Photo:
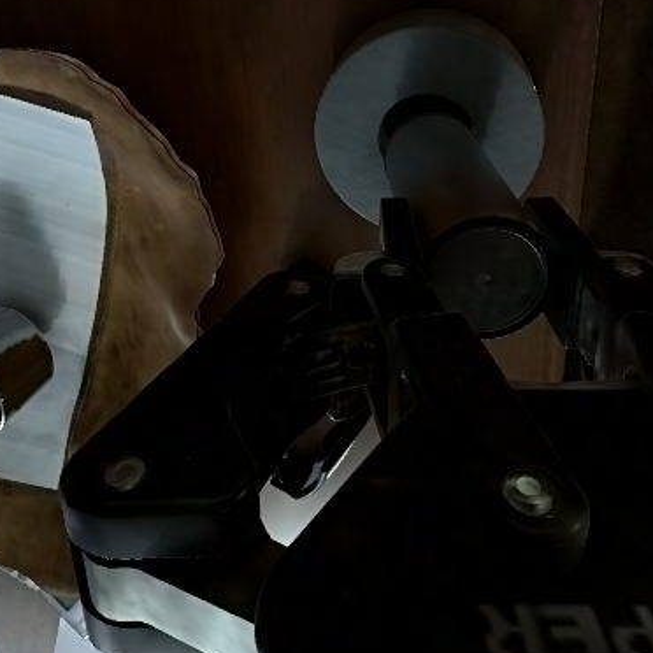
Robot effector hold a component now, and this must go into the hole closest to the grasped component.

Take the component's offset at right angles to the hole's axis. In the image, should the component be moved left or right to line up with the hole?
Left

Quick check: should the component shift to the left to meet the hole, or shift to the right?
It should shift to the left.

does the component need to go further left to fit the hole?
yes

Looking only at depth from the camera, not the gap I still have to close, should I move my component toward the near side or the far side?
Toward the near side.

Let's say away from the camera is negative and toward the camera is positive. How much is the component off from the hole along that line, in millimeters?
-4.3 mm

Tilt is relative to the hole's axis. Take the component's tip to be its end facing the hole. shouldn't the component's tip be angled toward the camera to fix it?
yes

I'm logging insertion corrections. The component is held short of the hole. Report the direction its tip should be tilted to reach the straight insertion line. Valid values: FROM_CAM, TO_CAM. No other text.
TO_CAM

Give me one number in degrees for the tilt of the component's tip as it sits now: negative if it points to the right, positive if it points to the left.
+10°

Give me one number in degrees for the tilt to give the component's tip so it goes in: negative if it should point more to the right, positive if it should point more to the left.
-10°
